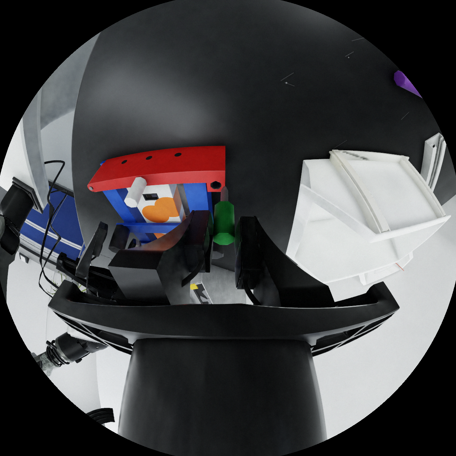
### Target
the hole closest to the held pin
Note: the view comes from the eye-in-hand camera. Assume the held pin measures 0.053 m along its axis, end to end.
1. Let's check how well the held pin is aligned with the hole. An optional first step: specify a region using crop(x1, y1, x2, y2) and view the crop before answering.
crop(170, 140, 270, 240)
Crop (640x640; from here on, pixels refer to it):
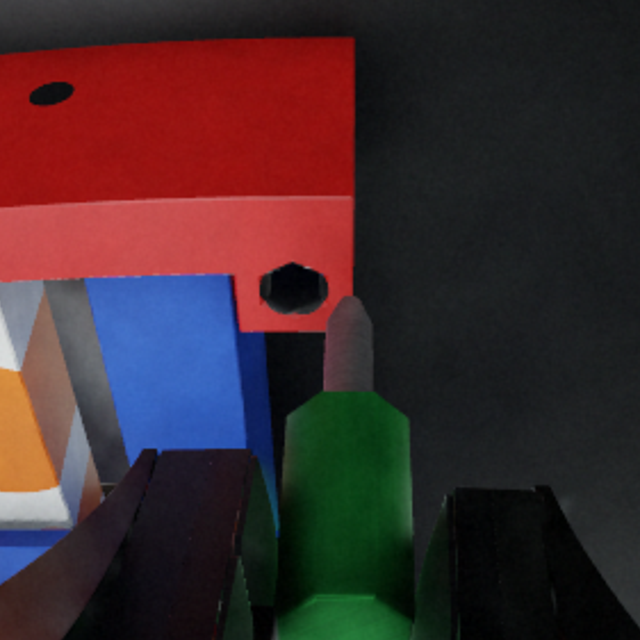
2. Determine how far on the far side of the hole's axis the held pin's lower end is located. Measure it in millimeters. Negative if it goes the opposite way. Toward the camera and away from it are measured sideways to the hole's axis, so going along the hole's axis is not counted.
-0.6
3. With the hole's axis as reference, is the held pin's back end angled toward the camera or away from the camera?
toward
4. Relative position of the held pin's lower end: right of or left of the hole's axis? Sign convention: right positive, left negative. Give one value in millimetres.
7.6
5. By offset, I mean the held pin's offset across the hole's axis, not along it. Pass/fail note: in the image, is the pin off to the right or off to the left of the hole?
Off to the right
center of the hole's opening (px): [293, 291]
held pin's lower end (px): [349, 302]
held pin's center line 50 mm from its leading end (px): [344, 613]
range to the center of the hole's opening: 14.1 cm
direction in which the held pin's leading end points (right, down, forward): [0.00, -0.80, 0.60]
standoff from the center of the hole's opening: 2.6 mm
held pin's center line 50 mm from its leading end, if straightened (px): [347, 634]
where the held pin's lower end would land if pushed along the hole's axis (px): [349, 289]
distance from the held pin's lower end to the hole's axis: 7.6 mm
